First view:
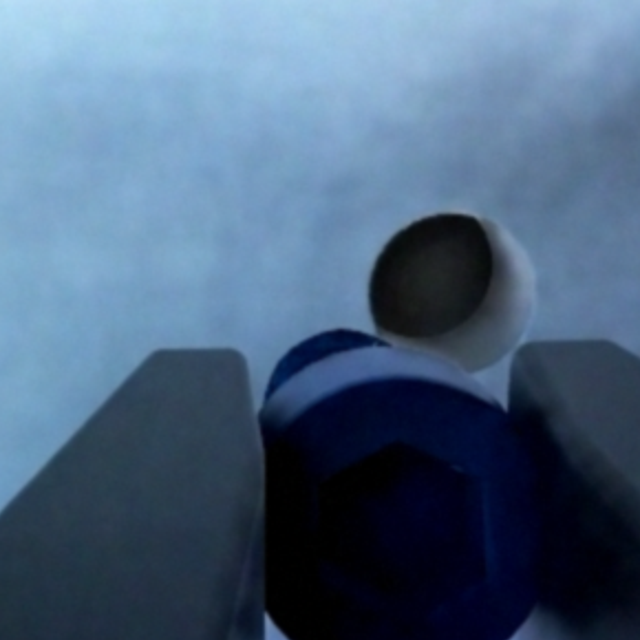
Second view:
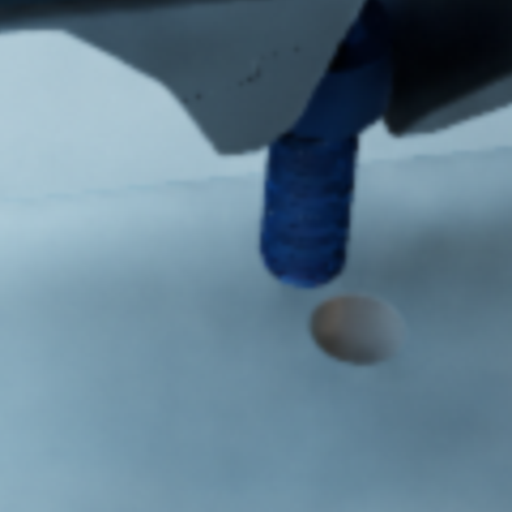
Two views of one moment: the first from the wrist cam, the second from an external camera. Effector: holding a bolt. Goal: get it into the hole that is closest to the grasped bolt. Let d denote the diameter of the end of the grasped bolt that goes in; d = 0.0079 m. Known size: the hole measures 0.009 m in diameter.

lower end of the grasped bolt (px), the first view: [341, 406]
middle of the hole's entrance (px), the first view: [452, 294]
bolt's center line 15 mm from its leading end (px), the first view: [369, 466]
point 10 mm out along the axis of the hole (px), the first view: [479, 318]
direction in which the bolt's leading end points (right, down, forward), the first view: [0.02, -0.06, 1.00]
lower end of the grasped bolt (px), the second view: [302, 255]
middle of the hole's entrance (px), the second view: [358, 327]
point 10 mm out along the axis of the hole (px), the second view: [368, 253]
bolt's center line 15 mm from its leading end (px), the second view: [313, 135]
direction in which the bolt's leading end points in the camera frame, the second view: [0.03, 0.77, 0.63]
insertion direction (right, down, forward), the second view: [0.01, 0.78, 0.63]
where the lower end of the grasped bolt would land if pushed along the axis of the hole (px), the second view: [289, 364]
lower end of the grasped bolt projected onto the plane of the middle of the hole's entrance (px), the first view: [315, 361]
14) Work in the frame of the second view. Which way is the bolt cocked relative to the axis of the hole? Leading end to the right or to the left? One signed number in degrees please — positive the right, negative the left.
0.8
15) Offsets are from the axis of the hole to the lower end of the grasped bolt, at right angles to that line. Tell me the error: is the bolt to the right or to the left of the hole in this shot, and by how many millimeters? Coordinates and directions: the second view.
To the left, 5.9 millimeters
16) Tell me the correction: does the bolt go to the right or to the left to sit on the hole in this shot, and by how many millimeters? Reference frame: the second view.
To the right, 5.9 millimeters
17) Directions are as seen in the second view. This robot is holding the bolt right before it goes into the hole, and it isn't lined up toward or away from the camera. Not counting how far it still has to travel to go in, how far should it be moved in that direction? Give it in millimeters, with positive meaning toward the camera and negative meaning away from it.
-6.0 mm
